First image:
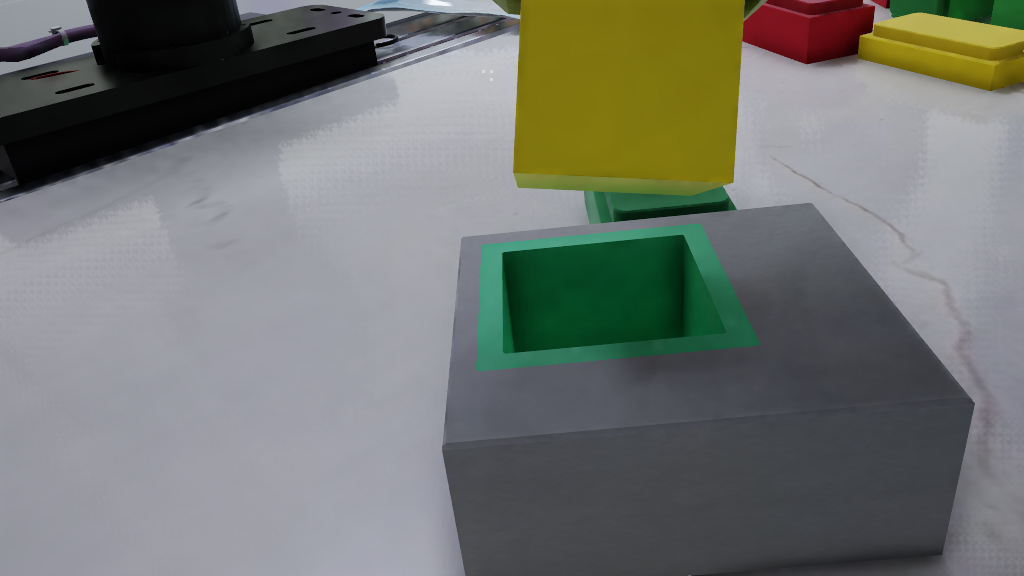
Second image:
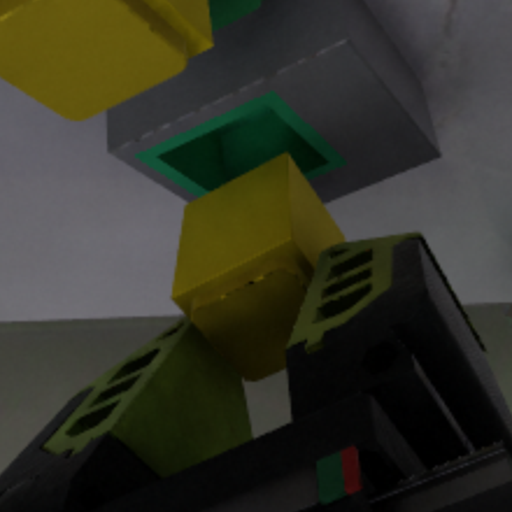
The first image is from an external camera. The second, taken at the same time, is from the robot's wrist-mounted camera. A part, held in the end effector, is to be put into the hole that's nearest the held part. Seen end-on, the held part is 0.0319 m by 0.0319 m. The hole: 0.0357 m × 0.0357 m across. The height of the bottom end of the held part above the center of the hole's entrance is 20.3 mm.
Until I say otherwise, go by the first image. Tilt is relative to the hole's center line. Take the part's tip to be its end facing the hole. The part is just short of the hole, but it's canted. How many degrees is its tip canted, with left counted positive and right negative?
+6°
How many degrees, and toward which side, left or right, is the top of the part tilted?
6 degrees, right
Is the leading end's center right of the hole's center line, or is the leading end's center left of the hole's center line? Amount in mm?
2.6 mm right
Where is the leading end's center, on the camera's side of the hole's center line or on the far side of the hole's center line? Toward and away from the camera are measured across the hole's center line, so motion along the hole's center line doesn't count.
camera's side
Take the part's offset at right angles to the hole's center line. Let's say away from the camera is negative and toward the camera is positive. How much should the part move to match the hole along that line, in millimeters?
-1.9 mm
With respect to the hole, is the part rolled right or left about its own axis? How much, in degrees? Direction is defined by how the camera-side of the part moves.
2 degrees left
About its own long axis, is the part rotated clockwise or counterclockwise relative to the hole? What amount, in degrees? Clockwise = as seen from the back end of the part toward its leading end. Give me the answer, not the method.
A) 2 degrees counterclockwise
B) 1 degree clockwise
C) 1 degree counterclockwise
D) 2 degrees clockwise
D
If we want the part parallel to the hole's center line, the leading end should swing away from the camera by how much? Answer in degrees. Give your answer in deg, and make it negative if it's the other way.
+27
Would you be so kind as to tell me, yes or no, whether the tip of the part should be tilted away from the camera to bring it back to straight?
Yes
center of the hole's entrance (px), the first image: [602, 288]
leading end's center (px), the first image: [612, 185]
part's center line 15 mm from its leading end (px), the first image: [617, 92]
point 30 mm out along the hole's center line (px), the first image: [593, 125]
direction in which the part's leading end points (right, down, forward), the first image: [-0.05, 1.00, 0.05]
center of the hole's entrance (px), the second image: [246, 159]
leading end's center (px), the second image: [266, 221]
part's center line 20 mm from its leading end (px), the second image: [267, 266]
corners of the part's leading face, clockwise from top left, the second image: [183, 205], [287, 151], [345, 237], [248, 284]
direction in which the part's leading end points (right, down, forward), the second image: [-0.08, -0.56, 0.82]
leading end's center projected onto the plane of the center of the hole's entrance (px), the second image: [257, 159]
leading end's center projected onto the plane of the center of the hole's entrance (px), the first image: [617, 292]
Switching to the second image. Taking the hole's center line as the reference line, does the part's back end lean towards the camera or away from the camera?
towards
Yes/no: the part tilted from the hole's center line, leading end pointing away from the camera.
yes
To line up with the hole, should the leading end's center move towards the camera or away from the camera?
towards
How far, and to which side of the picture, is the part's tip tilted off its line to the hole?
5° to the right
